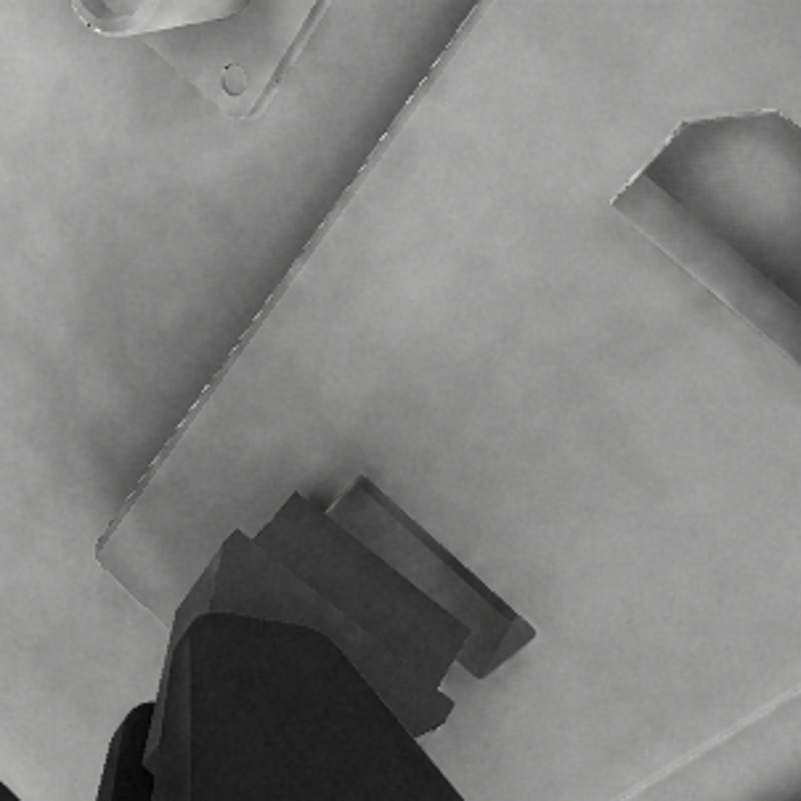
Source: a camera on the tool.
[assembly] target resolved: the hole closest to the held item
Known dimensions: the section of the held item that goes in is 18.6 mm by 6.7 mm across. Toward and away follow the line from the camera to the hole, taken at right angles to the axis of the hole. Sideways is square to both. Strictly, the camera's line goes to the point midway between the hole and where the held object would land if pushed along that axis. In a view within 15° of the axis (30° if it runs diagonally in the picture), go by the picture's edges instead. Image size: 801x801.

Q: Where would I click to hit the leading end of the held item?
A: [363, 582]
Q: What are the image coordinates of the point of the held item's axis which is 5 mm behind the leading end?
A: [338, 615]
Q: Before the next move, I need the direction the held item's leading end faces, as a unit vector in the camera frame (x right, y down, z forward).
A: [0.51, -0.53, 0.68]
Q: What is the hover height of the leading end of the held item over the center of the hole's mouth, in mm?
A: 1.8 mm
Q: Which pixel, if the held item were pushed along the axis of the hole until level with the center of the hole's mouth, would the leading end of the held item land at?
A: [371, 572]
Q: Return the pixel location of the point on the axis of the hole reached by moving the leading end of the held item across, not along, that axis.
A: [412, 588]
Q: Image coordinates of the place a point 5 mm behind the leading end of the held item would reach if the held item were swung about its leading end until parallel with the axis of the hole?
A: [340, 610]
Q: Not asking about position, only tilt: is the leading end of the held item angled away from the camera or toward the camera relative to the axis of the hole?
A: toward
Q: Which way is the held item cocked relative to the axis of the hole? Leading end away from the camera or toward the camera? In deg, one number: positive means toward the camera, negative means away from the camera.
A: 6
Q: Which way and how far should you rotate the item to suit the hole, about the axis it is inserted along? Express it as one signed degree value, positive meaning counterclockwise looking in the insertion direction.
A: -3°
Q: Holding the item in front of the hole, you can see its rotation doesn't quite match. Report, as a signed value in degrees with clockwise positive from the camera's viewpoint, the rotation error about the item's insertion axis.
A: -3 degrees
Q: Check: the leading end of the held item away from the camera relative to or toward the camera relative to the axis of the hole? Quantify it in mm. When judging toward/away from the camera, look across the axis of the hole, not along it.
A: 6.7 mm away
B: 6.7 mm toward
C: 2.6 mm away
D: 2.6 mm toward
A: C
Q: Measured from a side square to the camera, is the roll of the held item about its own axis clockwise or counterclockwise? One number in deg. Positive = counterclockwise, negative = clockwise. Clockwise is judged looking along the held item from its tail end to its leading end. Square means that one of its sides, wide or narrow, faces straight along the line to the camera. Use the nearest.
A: -4
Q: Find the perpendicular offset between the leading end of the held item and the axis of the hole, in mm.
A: 4.4 mm
